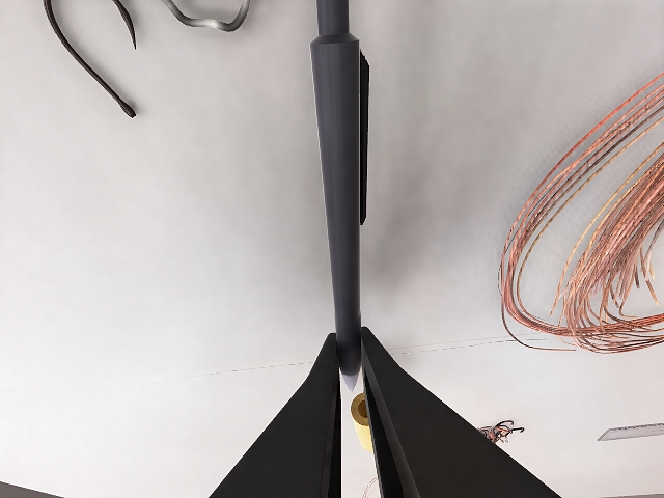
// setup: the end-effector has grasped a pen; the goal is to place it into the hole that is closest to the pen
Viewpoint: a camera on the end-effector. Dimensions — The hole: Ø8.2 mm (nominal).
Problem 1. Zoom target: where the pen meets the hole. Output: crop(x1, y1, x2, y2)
crop(310, 350, 420, 460)
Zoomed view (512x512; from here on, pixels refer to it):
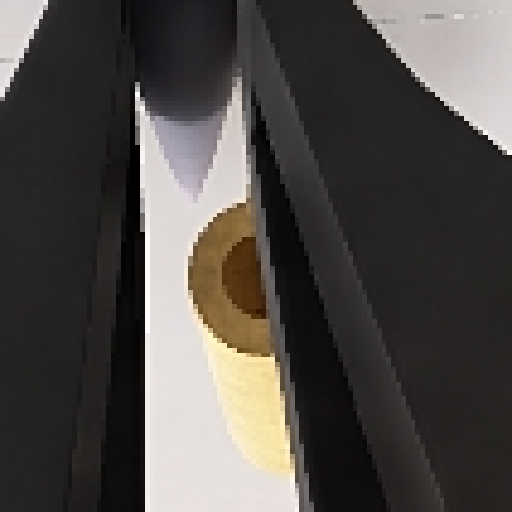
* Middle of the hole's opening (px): (261, 275)
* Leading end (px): (191, 200)
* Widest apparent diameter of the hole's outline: 86 px
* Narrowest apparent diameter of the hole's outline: 78 px
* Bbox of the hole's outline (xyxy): [221, 233, 300, 318]
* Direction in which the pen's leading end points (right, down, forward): [0.06, 0.77, 0.64]
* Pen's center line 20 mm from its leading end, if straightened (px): (167, 106)
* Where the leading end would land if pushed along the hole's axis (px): (206, 259)
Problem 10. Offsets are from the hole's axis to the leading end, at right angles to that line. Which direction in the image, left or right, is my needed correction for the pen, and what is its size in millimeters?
Right, 5 mm
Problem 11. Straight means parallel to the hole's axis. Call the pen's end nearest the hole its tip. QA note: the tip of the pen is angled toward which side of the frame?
Left
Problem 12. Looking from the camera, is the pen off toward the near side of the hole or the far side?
Far side
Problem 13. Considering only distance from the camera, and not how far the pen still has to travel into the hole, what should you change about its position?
Move it closer to the camera
